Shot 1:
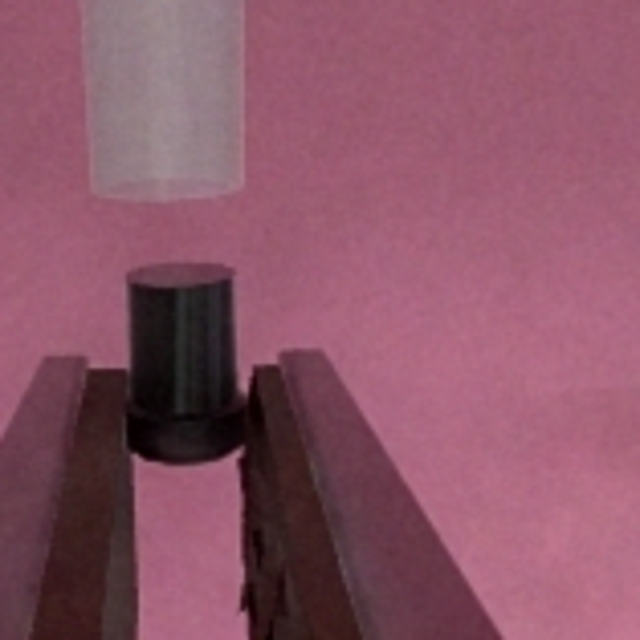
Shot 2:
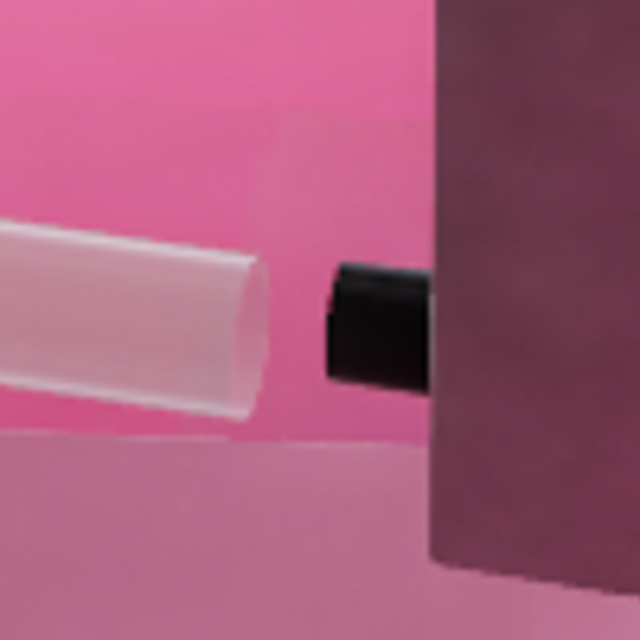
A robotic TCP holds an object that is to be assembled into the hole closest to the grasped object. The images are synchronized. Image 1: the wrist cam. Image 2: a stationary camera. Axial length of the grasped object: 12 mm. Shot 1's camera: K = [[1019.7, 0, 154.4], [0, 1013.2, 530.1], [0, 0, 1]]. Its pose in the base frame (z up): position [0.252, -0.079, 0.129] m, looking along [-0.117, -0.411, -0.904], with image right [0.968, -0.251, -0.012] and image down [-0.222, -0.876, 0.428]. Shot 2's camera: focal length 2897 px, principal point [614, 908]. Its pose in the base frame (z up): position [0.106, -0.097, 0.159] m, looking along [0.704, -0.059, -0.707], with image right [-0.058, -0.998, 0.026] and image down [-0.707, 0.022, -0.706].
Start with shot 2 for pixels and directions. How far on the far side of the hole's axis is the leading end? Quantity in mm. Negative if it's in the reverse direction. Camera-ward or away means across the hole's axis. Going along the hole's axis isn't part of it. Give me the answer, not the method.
0
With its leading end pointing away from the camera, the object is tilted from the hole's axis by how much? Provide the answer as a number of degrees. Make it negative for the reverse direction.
0
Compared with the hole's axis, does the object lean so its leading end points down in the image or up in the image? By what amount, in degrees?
down, 1°
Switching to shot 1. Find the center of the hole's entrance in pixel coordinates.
[167, 187]
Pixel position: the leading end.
[179, 273]
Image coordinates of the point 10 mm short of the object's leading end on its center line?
[184, 420]
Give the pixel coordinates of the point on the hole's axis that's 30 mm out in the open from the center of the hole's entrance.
[179, 596]
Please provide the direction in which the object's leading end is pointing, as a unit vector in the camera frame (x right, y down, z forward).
[-0.05, -0.89, -0.45]
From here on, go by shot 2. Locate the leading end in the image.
[337, 322]
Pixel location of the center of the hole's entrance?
[250, 338]
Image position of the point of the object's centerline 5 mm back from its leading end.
[422, 332]
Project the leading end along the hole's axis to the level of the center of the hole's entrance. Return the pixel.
[252, 310]
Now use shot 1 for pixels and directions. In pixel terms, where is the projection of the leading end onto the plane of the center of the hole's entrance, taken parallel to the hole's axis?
[177, 191]
